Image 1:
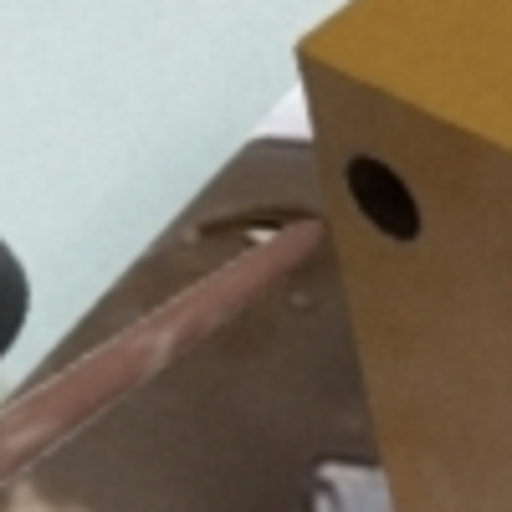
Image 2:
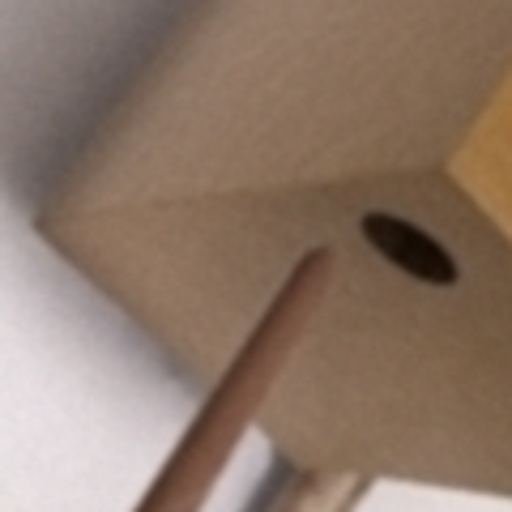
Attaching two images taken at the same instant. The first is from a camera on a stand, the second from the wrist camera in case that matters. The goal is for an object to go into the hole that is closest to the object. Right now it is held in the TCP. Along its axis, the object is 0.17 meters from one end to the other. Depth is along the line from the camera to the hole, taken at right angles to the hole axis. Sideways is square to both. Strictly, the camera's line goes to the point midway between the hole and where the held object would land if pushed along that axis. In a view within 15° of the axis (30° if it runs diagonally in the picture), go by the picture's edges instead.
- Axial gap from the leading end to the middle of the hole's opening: 3.7 mm
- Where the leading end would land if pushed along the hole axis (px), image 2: (351,212)
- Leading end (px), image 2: (326,250)
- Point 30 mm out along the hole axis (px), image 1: (126,395)
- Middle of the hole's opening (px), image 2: (409,249)
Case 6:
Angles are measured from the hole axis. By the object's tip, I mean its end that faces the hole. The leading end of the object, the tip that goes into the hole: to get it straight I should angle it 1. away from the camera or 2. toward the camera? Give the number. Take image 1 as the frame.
2
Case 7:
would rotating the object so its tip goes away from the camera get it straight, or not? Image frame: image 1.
no
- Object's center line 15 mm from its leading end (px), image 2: (226,413)
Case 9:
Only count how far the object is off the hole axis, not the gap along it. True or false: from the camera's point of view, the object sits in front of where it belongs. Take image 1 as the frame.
False
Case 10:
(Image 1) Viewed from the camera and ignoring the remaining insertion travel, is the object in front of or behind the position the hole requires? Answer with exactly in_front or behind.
behind
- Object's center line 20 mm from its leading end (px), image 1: (148,345)
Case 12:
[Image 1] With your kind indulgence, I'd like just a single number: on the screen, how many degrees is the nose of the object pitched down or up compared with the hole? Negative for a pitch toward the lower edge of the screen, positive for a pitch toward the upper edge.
-2°
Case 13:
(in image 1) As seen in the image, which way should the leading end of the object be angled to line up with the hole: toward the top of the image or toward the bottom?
top
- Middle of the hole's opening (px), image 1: (383,198)
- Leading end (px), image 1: (319,227)
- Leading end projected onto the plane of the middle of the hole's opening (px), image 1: (350,203)
